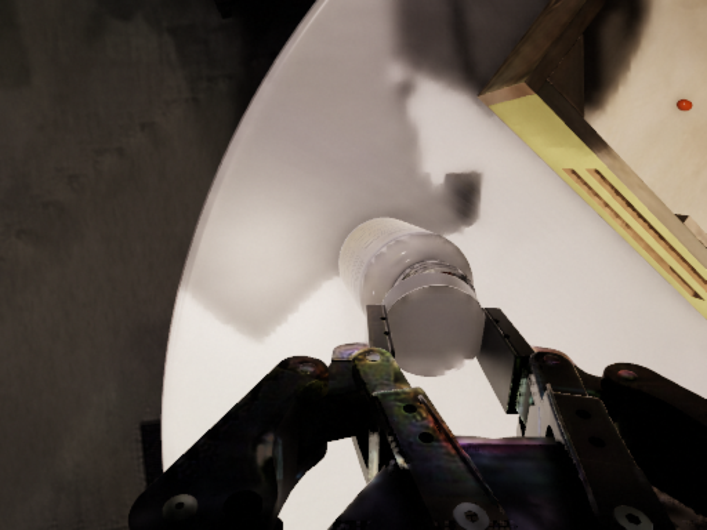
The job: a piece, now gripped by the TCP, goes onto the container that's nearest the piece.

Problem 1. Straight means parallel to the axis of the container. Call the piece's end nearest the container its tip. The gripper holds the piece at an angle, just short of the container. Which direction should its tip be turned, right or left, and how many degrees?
Left, 10.5 degrees

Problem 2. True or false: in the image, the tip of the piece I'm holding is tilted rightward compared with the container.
True

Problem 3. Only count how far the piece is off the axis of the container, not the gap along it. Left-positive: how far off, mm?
8 mm

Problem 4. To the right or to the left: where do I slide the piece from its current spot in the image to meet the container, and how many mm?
To the right, 8 mm

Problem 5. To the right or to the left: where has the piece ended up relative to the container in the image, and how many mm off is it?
To the left, 8 mm

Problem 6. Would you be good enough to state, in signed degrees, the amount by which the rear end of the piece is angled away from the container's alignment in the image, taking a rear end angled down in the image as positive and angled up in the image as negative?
+9.8°

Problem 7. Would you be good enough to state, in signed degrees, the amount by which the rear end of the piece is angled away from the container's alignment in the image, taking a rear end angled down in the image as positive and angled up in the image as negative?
+9.8°
